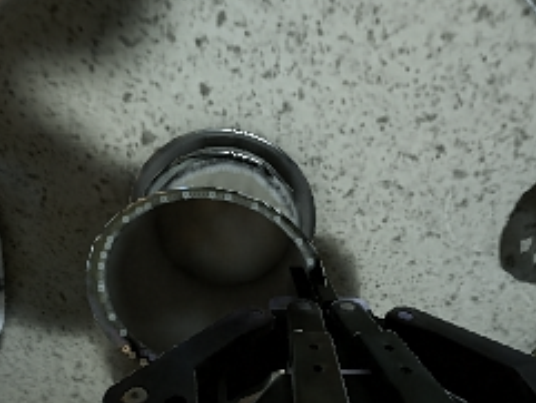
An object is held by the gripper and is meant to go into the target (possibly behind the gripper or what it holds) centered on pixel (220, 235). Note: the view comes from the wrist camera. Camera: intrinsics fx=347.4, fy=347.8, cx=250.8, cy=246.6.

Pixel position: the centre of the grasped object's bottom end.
[223, 227]
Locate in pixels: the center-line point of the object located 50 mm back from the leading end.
[214, 267]
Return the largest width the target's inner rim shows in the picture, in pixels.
161 px
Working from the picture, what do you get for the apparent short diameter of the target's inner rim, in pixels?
142 px
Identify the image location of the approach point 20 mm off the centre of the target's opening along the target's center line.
[217, 249]
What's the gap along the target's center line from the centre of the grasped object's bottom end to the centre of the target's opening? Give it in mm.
Hard to tell at this size: roughly 0 to 22 mm. A closer look would settle it.
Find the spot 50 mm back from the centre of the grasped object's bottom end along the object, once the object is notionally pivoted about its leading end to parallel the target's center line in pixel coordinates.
[216, 268]
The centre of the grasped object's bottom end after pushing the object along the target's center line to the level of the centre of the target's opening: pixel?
[224, 223]
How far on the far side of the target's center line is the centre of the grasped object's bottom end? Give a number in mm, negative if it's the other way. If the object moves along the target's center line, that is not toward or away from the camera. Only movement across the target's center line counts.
-8.9
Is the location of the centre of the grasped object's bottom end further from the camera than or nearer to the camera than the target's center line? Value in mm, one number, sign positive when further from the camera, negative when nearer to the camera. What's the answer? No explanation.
-8.9
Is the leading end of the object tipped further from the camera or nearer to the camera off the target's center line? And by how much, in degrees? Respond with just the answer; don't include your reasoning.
Further, 1 degree
